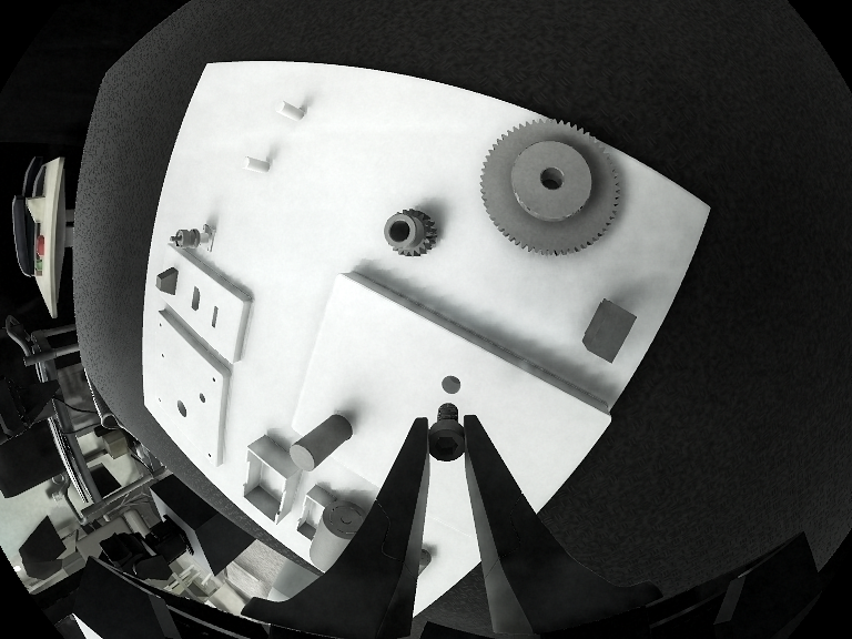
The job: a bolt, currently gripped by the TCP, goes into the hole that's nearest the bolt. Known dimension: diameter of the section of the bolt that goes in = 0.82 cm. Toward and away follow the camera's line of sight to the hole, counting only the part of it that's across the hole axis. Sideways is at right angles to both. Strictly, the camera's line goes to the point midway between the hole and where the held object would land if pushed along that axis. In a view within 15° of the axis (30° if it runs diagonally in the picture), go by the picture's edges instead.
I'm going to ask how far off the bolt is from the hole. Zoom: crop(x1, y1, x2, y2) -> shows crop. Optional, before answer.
crop(380, 340, 500, 460)
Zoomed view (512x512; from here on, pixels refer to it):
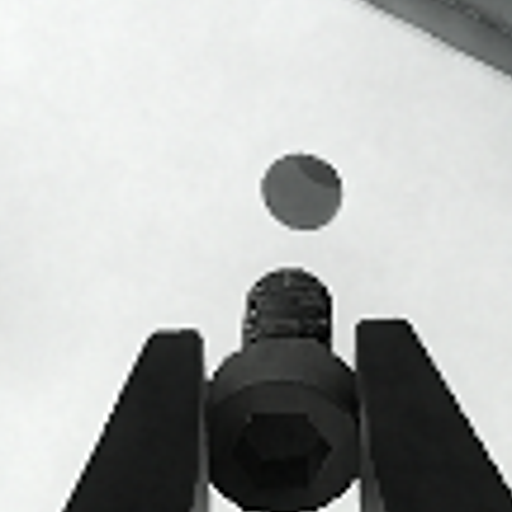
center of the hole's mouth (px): (302, 192)
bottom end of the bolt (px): (288, 304)
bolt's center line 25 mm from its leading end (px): (282, 431)
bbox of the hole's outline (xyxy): [262, 153, 342, 229]
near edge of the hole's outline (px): (322, 160)
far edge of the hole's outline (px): (282, 223)
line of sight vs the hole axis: 25 deg
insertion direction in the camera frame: [0.31, -0.17, 0.94]
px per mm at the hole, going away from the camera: 8.3
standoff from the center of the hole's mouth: 22.4 mm
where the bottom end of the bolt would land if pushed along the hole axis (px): (339, 219)
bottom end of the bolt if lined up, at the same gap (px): (246, 273)

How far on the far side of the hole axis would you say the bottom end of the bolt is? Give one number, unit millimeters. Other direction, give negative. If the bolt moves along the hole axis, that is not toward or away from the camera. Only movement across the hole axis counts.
0.5

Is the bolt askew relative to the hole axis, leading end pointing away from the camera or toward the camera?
away

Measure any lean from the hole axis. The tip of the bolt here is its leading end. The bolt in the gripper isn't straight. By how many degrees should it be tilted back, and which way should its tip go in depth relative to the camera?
8°, tip toward the camera

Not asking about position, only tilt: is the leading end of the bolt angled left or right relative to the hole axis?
left

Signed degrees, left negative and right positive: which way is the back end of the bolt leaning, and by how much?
+11°

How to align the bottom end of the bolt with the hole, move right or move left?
left

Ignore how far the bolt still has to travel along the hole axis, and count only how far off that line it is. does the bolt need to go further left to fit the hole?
yes
